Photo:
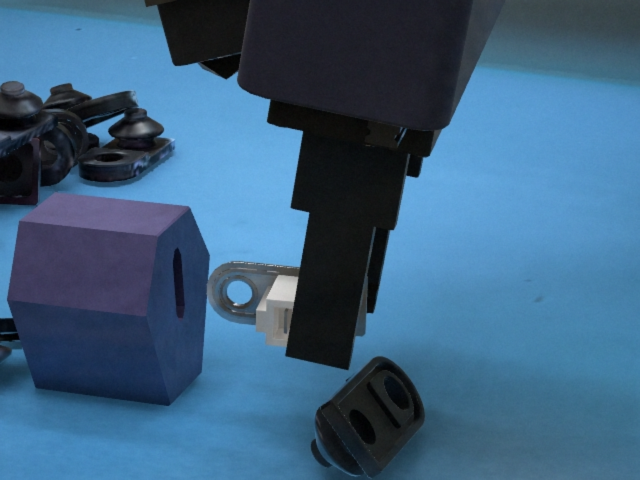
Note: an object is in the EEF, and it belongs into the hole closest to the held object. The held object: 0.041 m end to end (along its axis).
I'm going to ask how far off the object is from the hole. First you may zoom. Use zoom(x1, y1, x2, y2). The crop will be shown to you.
zoom(120, 170, 410, 460)
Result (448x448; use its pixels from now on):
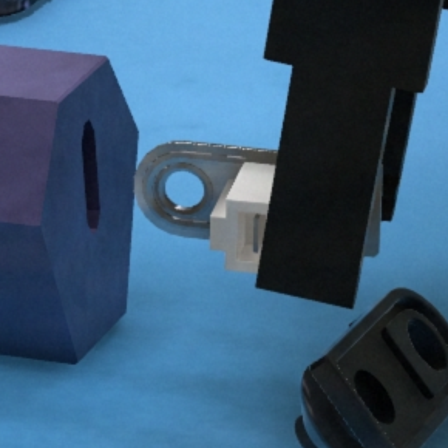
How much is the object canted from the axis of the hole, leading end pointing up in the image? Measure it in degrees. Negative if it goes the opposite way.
-1
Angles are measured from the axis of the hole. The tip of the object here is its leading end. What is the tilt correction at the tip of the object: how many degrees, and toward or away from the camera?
11° away from the camera
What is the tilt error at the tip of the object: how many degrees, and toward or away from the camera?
11° toward the camera
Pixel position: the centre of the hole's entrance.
(90, 177)
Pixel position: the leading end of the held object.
(134, 183)
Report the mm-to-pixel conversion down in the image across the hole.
6.1
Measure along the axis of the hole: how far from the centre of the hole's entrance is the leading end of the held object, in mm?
8 mm
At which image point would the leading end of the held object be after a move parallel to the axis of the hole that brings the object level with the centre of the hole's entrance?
(90, 178)
